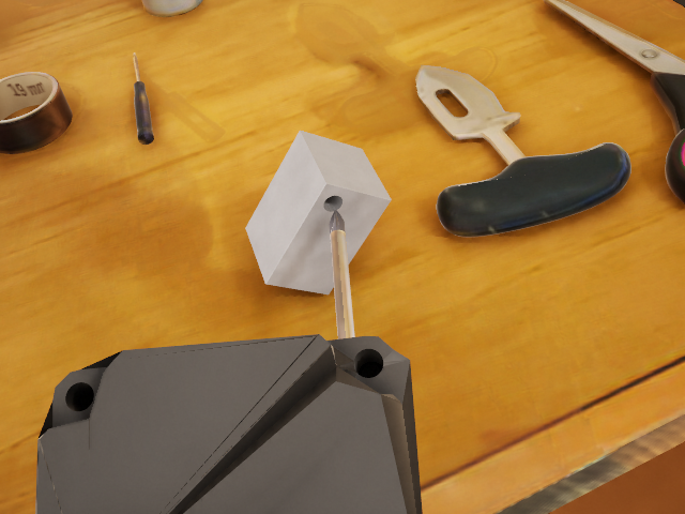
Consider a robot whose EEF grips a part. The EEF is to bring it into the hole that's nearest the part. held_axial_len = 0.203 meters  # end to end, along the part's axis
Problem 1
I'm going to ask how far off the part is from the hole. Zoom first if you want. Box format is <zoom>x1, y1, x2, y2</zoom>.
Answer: <zoom>280, 160, 390, 270</zoom>
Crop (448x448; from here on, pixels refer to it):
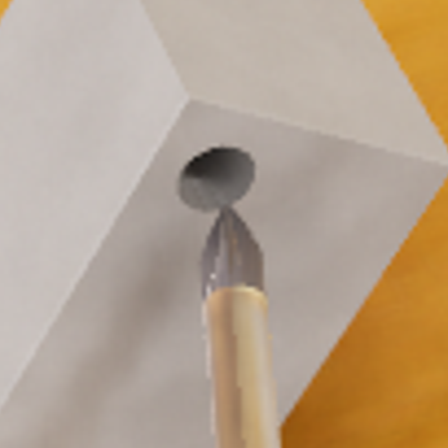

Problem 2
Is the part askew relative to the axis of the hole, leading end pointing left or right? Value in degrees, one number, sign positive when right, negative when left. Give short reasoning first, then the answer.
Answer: Leading end at (226, 207)
10 mm back along its center line: (235, 306)
If it were straight, that would be at (266, 287)
The difference has a component of 36.5 px left
At about 12.97 px/mm, that's 36.5 / 12.97 = 2.8 mm
Its back end leans asin(2.8 / 10) = 16° that way, so its leading end points right
So: 16

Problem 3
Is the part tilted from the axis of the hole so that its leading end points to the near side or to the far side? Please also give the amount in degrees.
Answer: 4° to the near side

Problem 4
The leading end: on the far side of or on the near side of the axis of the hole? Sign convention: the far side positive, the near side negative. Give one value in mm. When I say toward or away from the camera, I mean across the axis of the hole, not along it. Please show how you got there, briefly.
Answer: Leading end at (226, 207), hole at (216, 179)
Gap along the axis ≈ 3.3 mm
Pushed straight in, it lands at (213, 181)
Its miss has a component of 0.7 px to the far side
Scale that way ≈ 9.06 px/mm
Offset = 0.7 / 9.06 = 0.1 mm
So: 0.1

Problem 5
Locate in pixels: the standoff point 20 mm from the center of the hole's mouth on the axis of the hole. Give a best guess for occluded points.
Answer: (297, 341)

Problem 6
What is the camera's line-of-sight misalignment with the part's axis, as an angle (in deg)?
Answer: 50

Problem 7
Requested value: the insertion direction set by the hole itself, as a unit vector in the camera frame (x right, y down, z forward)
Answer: [-0.31, -0.66, 0.68]
